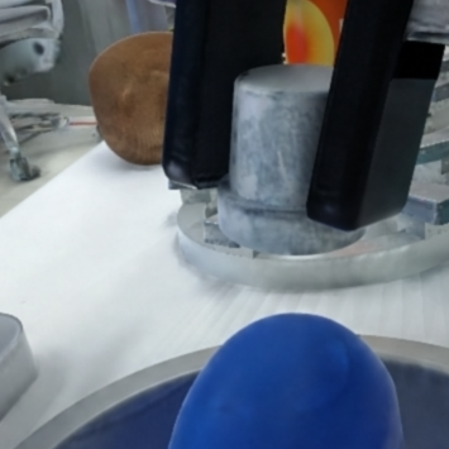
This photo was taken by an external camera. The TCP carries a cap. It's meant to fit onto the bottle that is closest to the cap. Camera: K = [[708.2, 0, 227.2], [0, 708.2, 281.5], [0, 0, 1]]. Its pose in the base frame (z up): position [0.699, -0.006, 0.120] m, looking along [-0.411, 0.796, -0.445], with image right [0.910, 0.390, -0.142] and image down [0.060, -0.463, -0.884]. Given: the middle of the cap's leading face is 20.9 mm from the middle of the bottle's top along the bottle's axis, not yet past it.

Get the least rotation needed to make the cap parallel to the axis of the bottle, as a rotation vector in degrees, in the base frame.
[-1, -8, 0]

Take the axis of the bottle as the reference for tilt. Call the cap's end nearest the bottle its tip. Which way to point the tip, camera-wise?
Toward the camera.

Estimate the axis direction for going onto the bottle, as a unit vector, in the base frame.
[0.00, 0.00, -1.00]

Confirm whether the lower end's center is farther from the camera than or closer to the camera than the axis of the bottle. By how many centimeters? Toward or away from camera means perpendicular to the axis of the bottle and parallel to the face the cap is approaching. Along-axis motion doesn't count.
Farther, 0.1 cm

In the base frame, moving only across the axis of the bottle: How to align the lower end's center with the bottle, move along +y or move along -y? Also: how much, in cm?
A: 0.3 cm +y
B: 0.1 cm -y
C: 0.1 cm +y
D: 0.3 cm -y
D

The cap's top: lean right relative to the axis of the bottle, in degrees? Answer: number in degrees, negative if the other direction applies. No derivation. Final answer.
+7

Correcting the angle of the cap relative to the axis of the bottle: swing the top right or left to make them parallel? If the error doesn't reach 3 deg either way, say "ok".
Left

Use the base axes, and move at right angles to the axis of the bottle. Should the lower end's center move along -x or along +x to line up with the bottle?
-x
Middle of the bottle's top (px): x=281, y=332
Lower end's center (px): x=293, y=221
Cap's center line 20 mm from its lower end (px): x=296, y=105
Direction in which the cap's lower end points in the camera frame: [0.02, 0.86, 0.50]
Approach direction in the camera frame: [0.14, 0.88, 0.44]
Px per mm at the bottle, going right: 5.5
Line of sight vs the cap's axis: 65 deg
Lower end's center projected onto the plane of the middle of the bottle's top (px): x=304, y=327
